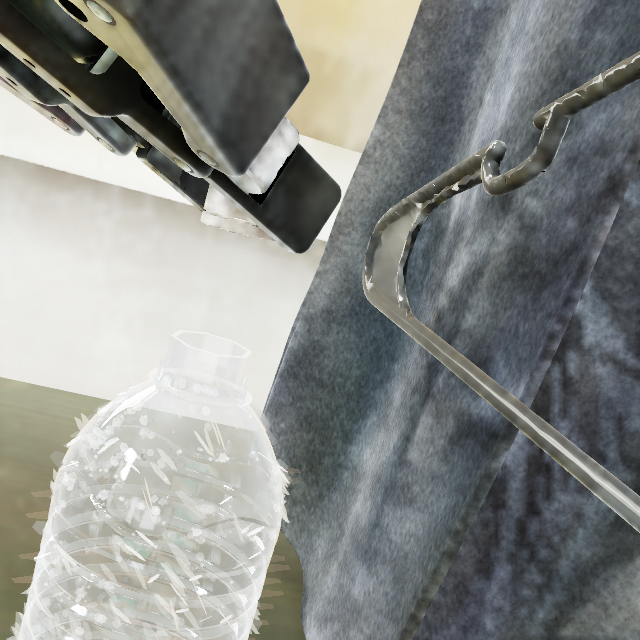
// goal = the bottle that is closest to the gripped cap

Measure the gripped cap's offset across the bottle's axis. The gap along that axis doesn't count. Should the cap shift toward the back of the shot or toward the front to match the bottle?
Toward the front

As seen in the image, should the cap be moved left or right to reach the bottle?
Left

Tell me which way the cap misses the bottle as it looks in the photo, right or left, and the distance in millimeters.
Right, 2.5 millimeters

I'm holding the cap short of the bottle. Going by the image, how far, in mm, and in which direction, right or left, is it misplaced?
2.5 mm, right

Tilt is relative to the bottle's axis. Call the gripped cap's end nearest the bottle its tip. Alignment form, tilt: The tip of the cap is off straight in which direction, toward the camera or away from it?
The tip is off straight by 3° toward the camera.

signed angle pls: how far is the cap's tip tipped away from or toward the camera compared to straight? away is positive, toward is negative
-3°

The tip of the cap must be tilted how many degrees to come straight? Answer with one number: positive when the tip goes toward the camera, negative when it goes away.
-3°

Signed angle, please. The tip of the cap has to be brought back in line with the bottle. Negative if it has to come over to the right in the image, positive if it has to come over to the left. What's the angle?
2°
